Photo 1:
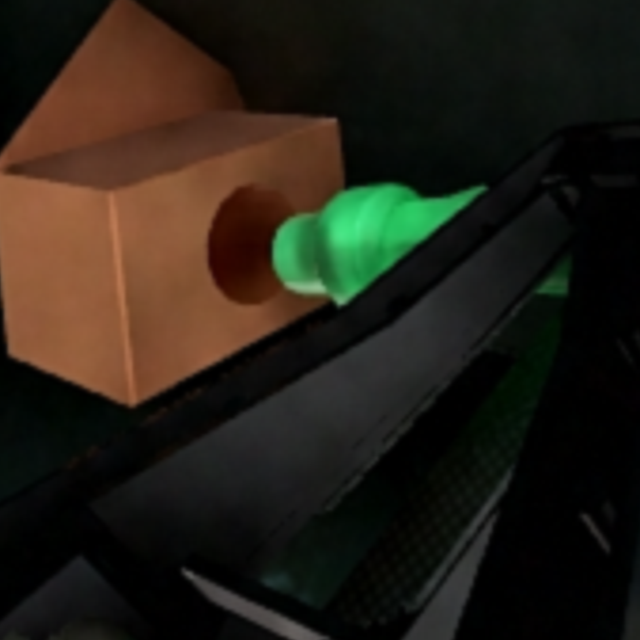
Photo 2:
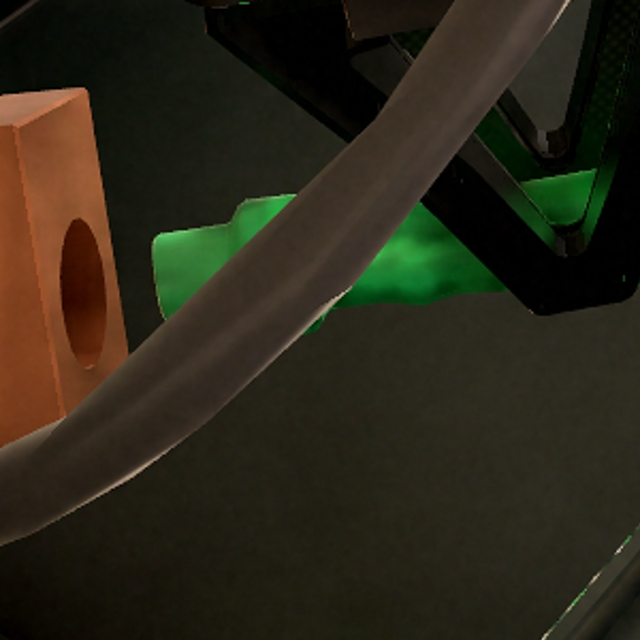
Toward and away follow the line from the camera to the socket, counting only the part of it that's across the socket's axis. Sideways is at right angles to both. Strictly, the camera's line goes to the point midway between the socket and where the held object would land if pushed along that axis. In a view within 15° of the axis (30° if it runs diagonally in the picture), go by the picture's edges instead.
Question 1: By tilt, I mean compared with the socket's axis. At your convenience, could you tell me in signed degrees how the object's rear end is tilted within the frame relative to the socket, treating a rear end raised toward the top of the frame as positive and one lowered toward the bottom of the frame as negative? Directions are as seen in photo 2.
+2°
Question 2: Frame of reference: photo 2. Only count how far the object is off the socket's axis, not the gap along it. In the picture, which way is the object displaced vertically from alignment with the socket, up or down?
Up
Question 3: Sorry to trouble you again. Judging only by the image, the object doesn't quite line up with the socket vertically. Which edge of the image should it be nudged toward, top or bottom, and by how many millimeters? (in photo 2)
Bottom, 0.9 mm
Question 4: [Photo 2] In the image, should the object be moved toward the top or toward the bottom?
Bottom
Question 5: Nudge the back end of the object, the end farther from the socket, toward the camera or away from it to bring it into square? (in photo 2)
Toward the camera
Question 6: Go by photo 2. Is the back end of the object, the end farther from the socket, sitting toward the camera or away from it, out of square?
Away from it
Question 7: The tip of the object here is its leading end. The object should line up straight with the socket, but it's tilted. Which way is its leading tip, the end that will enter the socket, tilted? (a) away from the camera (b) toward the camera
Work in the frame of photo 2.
b
